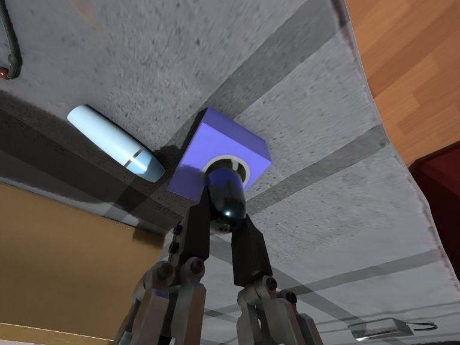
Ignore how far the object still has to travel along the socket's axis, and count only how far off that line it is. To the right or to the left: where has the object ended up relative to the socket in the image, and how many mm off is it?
To the left, 1.8 mm

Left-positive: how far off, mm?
1.8 mm

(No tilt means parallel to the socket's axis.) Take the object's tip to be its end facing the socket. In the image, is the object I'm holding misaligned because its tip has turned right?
No

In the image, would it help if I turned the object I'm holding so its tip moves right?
Yes

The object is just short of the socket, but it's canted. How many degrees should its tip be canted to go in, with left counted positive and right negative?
-6°

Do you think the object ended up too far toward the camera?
No

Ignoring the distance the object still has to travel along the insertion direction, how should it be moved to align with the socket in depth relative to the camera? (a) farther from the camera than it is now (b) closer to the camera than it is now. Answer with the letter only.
b
